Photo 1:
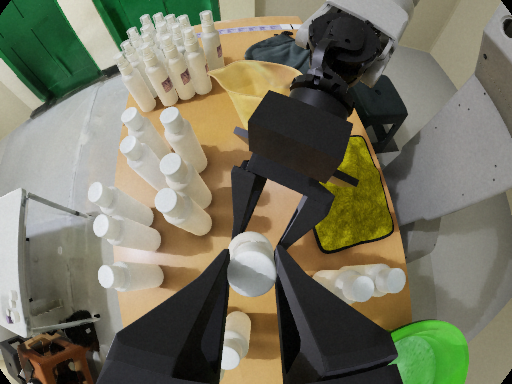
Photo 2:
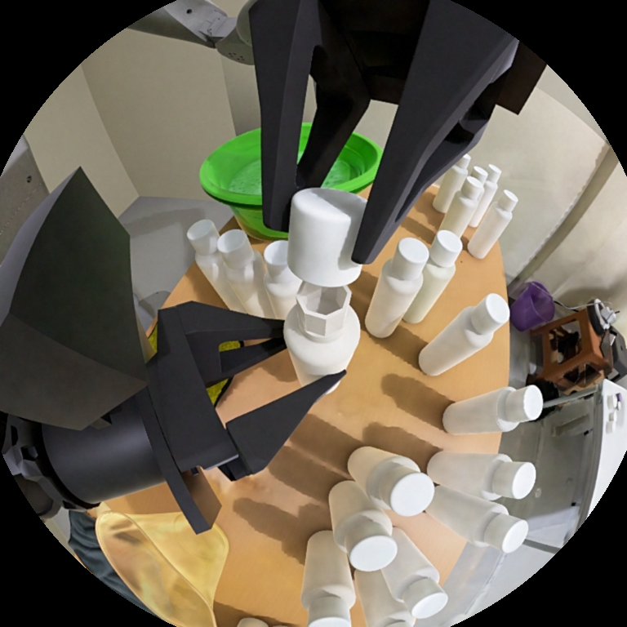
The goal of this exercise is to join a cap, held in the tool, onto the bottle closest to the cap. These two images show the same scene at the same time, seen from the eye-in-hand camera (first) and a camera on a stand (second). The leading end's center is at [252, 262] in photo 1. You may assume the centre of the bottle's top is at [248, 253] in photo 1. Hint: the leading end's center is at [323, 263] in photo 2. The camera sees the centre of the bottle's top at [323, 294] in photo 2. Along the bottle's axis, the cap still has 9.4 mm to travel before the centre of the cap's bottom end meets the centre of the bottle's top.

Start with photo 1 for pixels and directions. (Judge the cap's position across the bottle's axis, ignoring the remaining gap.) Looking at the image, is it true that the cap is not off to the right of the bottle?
No
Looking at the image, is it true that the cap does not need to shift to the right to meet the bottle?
Yes
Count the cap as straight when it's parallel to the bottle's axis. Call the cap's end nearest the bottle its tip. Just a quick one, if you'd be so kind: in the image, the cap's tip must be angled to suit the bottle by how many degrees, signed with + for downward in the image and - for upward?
+16°
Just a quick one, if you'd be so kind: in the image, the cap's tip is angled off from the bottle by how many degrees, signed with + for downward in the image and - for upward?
-16°
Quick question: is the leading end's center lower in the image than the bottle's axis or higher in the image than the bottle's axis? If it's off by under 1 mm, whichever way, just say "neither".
lower
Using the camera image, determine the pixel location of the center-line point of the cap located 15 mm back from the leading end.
[252, 270]
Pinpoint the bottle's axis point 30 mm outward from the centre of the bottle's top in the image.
[244, 251]
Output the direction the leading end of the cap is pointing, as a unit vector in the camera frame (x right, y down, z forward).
[0.00, 0.03, 1.00]
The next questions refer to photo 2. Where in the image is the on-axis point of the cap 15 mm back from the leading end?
[331, 223]
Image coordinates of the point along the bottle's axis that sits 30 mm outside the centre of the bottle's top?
[325, 231]
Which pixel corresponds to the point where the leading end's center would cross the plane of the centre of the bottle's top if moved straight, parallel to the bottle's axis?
[323, 279]
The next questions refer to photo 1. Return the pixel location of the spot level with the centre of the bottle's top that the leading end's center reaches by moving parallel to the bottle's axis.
[253, 262]
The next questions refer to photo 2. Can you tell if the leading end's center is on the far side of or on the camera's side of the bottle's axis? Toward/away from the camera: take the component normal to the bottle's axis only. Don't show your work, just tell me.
far side
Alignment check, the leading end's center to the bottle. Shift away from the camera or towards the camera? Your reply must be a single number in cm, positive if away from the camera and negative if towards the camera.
-0.6
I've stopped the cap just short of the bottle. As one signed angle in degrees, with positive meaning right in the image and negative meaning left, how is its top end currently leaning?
7°
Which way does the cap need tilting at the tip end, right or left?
Right
